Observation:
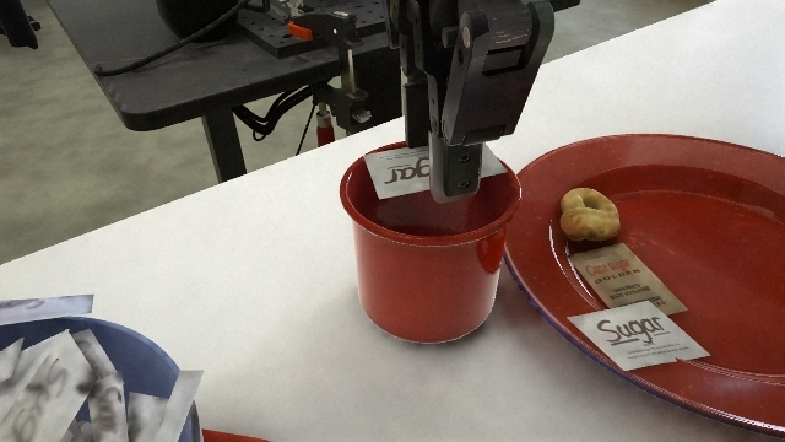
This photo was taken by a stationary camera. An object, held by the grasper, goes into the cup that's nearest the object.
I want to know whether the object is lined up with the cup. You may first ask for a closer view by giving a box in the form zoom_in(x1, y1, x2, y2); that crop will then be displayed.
zoom_in(280, 82, 640, 442)
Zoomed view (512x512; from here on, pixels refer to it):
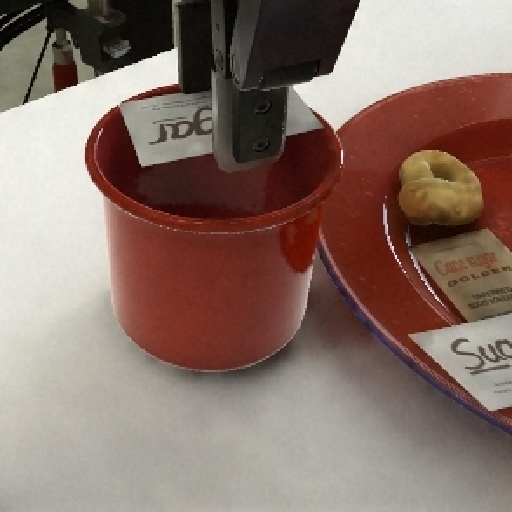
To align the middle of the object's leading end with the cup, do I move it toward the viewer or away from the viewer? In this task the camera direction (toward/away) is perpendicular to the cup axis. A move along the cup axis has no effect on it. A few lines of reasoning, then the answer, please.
Lower end at (210, 119), cup at (213, 143)
Gap along the axis ≈ 12.6 mm
Pushed straight in, it lands at (209, 150)
Its miss has a component of 7.4 px toward the viewer
Scale that way ≈ 1.6 px/mm
Offset = 7.4 / 1.6 = 4.6 mm
=> away
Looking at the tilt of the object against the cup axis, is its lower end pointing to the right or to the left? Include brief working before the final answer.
Lower end at (210, 119)
10 mm back along its center line: (208, 94)
If it were straight, that would be at (210, 94)
The difference has a component of 2.0 px to the left
At about 3.02 px/mm, that's 2.0 / 3.02 = 0.7 mm
Its upper end leans asin(0.7 / 10) = 4° that way, so its lower end points to the right
=> right
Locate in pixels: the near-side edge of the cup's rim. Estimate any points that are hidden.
(211, 219)
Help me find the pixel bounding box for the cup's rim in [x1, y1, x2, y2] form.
[95, 84, 333, 217]
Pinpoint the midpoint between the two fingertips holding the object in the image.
(224, 126)
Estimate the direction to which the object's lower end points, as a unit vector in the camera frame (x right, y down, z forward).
[0.09, 0.78, 0.62]
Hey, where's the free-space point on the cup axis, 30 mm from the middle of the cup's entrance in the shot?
(215, 67)
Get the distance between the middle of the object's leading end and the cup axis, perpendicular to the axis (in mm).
4.8
